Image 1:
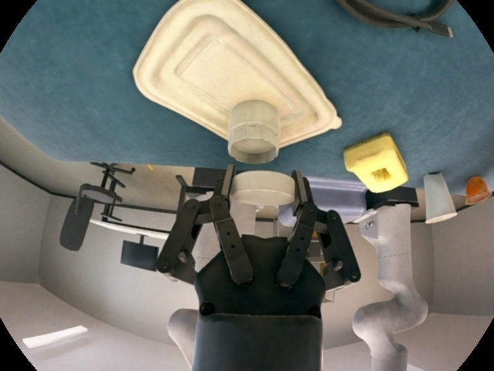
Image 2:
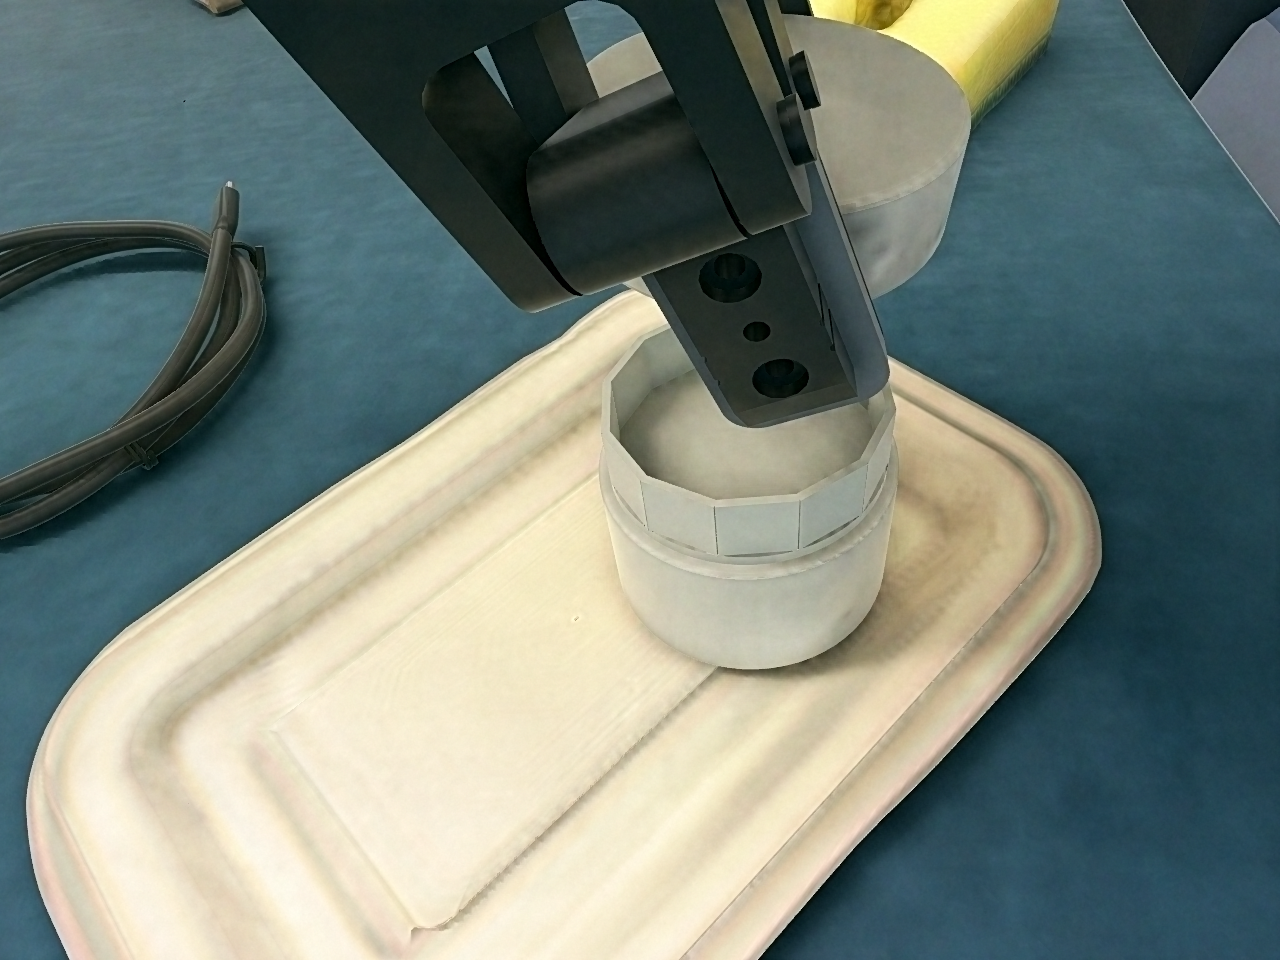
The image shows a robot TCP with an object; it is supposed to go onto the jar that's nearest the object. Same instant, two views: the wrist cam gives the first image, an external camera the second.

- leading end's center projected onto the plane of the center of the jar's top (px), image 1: (264, 154)
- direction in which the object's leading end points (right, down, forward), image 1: [0.07, -0.95, 0.30]
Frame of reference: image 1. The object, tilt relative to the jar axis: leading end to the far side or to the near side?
near side
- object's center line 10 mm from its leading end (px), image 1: (263, 192)
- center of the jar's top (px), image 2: (743, 394)
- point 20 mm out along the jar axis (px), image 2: (740, 293)
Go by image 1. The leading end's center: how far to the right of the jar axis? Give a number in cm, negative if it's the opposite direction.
1.07
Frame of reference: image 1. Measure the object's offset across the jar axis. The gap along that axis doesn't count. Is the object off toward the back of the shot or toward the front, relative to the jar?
Toward the back
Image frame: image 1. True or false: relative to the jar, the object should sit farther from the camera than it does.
False
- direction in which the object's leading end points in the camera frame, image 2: [0.03, 0.65, 0.76]
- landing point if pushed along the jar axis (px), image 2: (757, 348)
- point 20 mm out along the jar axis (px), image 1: (252, 171)
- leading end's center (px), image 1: (264, 181)
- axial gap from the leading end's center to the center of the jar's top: 2.77 cm
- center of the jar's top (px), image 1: (253, 152)
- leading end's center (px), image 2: (754, 203)
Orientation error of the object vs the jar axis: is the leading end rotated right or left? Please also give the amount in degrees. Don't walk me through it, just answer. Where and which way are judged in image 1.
1 deg right
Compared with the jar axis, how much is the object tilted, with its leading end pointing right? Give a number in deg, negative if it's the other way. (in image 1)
1
